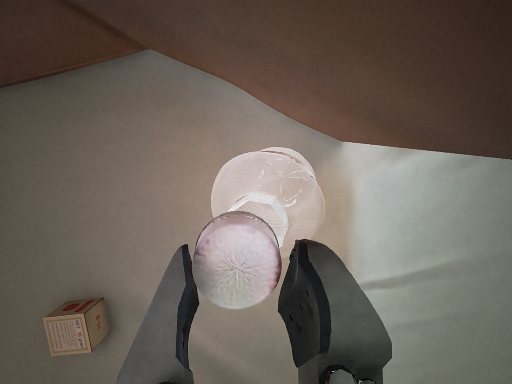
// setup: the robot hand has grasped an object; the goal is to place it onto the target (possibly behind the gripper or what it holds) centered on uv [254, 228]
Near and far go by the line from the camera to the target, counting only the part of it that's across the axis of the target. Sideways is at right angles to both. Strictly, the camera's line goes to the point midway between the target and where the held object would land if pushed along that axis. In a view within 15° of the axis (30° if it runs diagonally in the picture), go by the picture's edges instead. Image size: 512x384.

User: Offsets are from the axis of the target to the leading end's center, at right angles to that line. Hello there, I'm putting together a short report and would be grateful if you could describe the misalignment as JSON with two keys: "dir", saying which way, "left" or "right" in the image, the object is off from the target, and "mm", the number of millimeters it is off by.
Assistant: {"dir": "left", "mm": 2.4}
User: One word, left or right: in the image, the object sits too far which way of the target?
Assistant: left
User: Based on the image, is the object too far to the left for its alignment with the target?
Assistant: Yes
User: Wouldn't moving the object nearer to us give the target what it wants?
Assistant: Yes
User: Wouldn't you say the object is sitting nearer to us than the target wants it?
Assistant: No
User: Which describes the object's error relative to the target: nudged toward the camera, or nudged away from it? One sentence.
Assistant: It's nudged away from the camera.
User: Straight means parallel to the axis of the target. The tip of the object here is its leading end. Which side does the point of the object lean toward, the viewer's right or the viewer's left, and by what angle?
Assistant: The viewer's left, 8°
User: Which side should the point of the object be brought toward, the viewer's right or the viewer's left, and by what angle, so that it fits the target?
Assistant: The viewer's right, 8°
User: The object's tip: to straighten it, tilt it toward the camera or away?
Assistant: Toward, by 5°.
